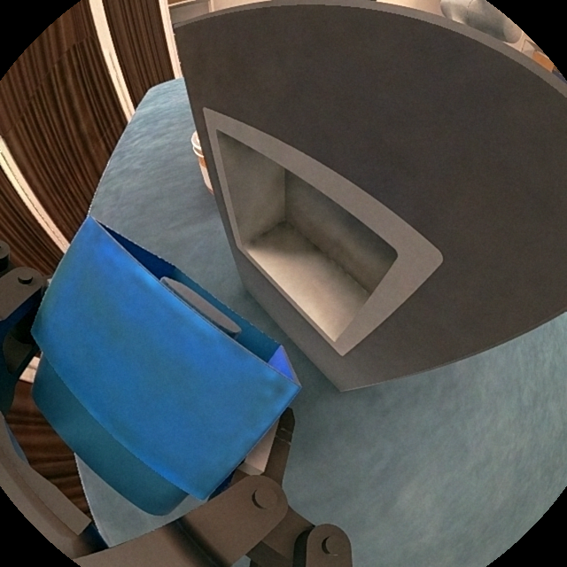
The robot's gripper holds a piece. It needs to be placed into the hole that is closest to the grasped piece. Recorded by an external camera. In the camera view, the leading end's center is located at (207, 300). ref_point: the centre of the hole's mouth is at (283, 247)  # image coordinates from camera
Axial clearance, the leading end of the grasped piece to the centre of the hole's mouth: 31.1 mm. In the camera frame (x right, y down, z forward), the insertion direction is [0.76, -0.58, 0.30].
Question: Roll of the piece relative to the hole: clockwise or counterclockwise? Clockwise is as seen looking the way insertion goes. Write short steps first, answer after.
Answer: Across its leading end, its midline runs from (143, 247) to (289, 359)
Matched to the hole, that would run from (155, 255) to (288, 362)
So it's rolled about 16° clockwise
Answer: clockwise
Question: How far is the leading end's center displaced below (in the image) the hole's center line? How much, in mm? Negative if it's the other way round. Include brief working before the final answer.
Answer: Leading end at (207, 300), hole at (283, 247)
Gap along the axis ≈ 31.1 mm
Pushed straight in, it lands at (283, 246)
Its miss has a component of 1.2 px toward the top of the picture
Scale that way ≈ 2.9 px/mm
Offset = 1.2 / 2.9 = 0.4 mm
Answer: -0.4
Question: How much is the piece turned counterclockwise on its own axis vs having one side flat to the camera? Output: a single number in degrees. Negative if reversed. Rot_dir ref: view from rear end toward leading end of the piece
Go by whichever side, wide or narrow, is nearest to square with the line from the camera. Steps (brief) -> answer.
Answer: Across its leading end, its midline runs from (143, 247) to (289, 359)
Square to the camera, that would run from (134, 242) to (285, 353)
So it's rolled about 14° counterclockwise
Answer: 14
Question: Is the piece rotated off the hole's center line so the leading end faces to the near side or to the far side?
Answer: near side
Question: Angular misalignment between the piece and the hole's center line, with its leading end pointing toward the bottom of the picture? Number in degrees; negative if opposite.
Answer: -18
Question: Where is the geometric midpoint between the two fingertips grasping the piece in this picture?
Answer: (186, 345)
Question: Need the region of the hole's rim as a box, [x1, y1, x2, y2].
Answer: [215, 128, 400, 342]
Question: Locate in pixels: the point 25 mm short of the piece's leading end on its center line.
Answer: (166, 361)
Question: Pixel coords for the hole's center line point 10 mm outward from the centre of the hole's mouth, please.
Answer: (260, 263)
